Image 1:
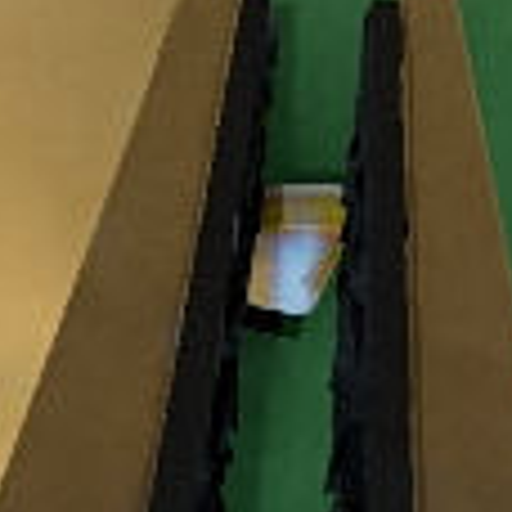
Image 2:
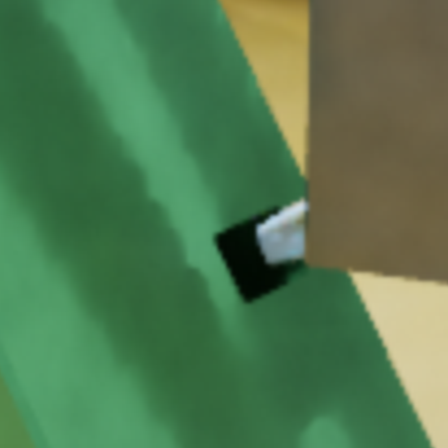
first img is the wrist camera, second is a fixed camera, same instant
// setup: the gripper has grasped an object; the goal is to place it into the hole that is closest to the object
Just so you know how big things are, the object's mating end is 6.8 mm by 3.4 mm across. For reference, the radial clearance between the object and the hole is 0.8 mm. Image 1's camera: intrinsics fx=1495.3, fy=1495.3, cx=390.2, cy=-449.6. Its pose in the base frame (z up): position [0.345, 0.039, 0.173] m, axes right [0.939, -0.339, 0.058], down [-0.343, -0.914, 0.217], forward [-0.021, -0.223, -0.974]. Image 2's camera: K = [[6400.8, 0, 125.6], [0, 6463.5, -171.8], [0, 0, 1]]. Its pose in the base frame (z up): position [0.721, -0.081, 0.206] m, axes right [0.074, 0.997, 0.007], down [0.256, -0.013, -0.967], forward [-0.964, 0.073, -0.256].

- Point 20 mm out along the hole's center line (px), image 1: [320, 201]
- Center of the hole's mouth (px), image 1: [255, 295]
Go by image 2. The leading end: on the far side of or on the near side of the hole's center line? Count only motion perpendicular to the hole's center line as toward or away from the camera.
Near side
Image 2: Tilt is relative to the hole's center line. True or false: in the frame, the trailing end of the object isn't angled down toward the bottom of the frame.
False
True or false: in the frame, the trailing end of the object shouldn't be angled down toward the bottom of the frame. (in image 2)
True
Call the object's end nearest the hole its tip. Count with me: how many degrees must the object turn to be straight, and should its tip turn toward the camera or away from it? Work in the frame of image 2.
6.9 degrees, away from the camera.
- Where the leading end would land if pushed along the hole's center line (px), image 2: [245, 252]
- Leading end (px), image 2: [270, 240]
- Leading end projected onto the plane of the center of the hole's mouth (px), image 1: [272, 307]
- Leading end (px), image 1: [279, 298]
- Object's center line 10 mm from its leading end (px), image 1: [298, 236]
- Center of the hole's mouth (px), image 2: [261, 254]
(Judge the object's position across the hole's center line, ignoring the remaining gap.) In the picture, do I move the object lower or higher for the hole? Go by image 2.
Move it lower in the picture.
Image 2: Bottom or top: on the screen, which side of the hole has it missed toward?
top
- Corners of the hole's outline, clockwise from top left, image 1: [212, 251], [310, 275], [300, 340], [199, 316]
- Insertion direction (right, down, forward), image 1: [-0.29, 0.68, 0.68]
